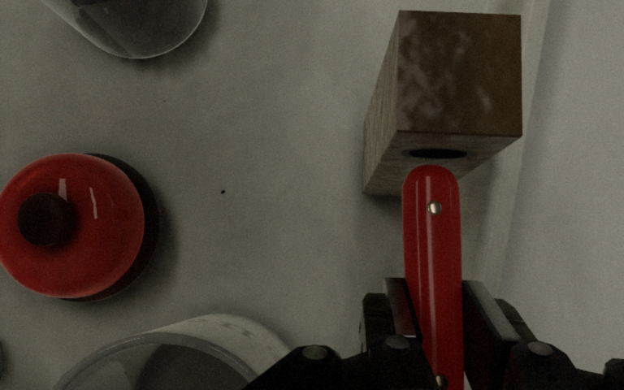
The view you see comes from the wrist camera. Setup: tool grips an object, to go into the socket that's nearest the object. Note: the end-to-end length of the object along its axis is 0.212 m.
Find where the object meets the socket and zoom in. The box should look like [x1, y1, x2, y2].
[300, 70, 560, 330]
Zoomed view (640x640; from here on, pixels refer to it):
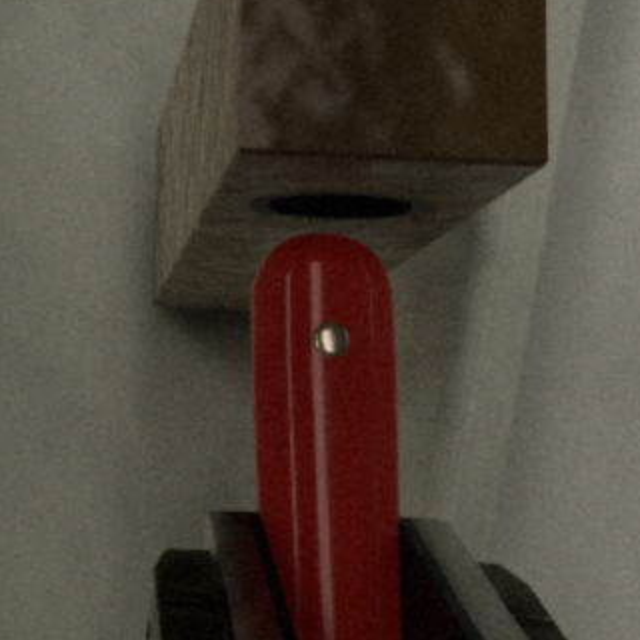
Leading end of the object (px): (319,235)
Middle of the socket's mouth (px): (339,206)
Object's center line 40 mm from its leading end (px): (329,548)
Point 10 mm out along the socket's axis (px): (338,281)
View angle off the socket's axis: 77 deg
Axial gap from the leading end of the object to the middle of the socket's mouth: 4.6 mm
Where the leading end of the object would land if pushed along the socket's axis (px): (320,200)
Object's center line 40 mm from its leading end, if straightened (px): (315,551)
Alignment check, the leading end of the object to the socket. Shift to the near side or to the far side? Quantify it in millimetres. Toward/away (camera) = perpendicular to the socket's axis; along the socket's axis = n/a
Far side, 3.5 mm
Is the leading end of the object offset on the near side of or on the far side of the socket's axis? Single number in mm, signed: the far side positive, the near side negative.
-3.5
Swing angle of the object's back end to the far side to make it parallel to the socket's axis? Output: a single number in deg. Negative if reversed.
9
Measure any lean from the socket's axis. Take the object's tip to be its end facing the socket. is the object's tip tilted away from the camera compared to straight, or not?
yes
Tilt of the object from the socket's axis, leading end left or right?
Left
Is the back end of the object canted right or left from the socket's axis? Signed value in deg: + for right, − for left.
2
